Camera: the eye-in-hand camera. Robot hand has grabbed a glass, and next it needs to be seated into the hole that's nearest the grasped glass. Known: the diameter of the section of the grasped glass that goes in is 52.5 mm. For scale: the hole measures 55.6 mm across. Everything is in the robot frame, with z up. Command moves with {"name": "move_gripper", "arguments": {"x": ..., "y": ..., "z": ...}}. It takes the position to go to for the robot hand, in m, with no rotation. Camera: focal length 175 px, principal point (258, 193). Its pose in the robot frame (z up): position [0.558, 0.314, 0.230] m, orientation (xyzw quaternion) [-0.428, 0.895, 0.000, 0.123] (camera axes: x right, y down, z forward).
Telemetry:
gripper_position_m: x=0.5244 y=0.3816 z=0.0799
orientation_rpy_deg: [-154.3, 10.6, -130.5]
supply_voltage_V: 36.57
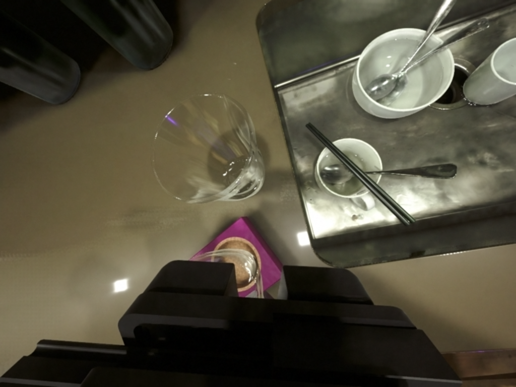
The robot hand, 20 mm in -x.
{"name": "move_gripper", "arguments": {"x": 0.5044, "y": 0.3816, "z": 0.0799}}
